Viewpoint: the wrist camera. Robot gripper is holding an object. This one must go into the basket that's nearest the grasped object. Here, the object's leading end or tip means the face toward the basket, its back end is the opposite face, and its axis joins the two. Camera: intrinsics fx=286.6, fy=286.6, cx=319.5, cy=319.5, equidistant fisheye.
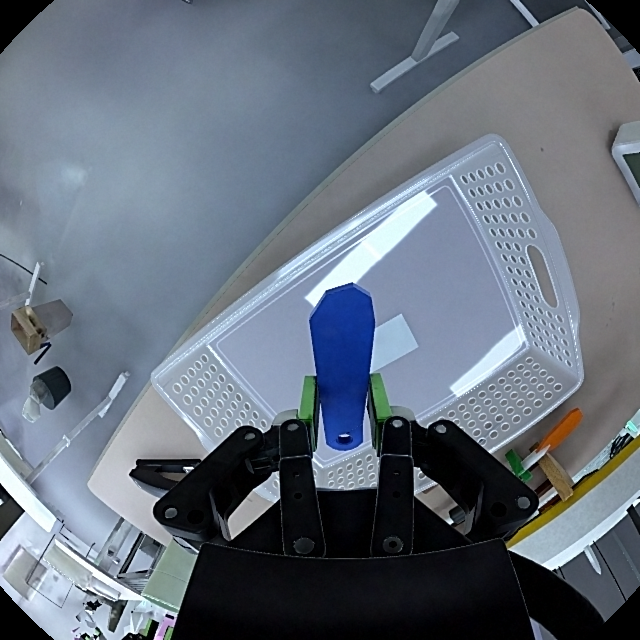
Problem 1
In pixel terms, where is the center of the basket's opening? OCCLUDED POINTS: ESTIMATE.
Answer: (398, 395)

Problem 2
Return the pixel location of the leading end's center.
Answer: (346, 378)

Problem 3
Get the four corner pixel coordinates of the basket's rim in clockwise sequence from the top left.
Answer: (154, 379), (497, 139), (580, 382), (317, 526)

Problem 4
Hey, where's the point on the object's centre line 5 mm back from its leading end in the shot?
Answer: (346, 384)

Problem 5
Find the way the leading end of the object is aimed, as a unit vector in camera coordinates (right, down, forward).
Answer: [0.03, -0.43, 0.90]

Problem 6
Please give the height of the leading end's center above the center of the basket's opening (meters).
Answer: 0.0117 m

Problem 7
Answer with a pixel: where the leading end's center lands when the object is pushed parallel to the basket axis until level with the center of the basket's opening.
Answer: (345, 368)

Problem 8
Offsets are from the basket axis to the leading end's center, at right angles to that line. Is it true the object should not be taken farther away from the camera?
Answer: No

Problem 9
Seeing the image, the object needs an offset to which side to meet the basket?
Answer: The right

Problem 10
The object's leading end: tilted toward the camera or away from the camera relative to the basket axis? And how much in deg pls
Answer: toward, 6.8 degrees

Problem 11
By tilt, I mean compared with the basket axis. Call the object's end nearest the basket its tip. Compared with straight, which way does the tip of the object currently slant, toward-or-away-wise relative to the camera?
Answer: Toward the camera

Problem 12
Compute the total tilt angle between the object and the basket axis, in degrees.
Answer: 6.9 degrees
